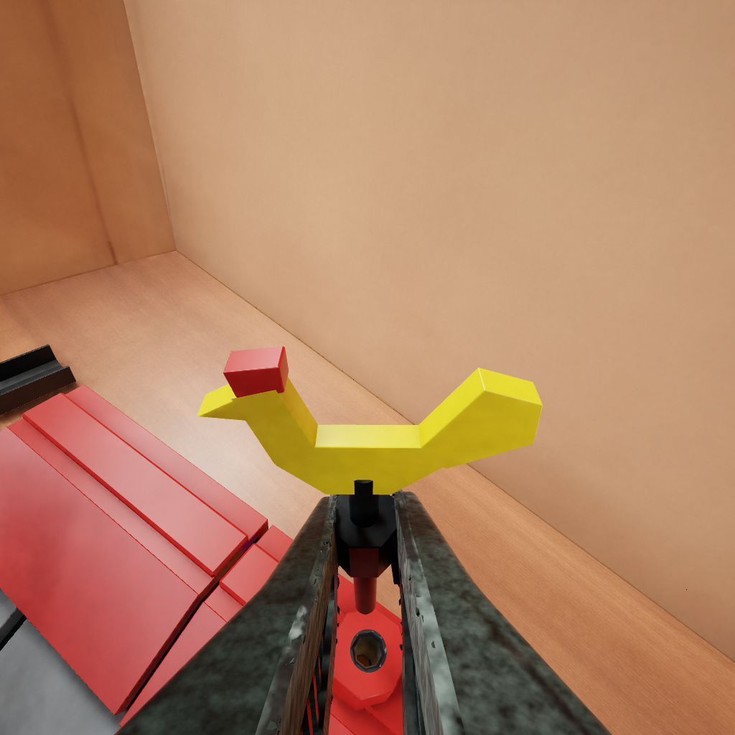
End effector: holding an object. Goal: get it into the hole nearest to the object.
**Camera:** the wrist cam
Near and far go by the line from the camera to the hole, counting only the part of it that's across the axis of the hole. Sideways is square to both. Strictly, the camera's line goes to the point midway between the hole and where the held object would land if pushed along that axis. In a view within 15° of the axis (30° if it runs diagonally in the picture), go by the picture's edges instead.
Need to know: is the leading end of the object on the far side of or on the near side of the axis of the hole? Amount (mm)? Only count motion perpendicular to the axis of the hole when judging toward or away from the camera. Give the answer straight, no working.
5.5 mm to the far side

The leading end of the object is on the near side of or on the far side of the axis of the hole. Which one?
Far side

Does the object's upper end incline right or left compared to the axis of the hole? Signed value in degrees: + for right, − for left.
-7

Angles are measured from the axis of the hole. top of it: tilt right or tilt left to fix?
right

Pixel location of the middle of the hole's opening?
(368, 650)

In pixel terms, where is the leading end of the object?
(365, 610)

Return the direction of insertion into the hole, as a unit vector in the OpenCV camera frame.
[-0.12, 0.73, 0.67]

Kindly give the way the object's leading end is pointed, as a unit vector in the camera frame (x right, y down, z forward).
[0.00, 0.75, 0.66]

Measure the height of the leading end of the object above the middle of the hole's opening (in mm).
11.7

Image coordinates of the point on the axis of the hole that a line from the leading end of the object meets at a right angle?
(373, 638)

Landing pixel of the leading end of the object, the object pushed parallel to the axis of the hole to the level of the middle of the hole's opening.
(360, 623)

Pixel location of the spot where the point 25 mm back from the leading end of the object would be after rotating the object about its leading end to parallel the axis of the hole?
(377, 575)

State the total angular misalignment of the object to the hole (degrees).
7
